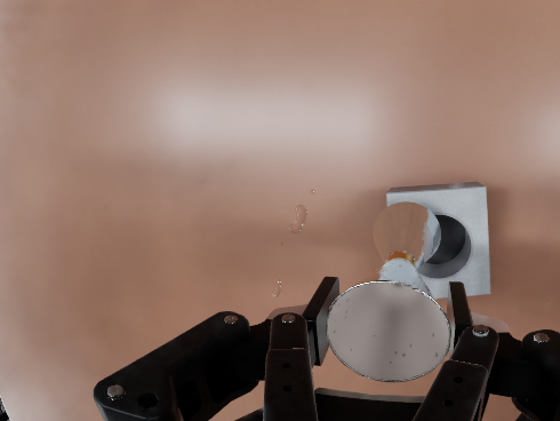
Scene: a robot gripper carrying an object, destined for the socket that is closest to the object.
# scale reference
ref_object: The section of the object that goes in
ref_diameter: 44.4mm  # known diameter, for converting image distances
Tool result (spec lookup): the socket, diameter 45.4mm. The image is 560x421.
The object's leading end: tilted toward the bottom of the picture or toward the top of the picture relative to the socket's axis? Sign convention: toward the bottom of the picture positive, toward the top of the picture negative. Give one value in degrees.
-7
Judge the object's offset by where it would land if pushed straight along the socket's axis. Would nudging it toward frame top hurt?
Yes
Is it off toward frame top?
Yes
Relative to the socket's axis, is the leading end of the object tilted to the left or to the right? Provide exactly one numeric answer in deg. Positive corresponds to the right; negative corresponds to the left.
1
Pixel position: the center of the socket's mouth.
[438, 247]
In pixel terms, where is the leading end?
[406, 234]
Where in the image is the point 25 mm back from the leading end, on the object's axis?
[404, 248]
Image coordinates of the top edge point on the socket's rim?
[438, 214]
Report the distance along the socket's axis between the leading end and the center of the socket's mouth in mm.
Hard to tell when looking along the axis: probably 5 to 32 mm. A side view would help.
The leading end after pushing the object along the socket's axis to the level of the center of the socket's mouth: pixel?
[407, 231]
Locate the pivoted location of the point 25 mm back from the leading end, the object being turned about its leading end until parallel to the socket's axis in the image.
[405, 243]
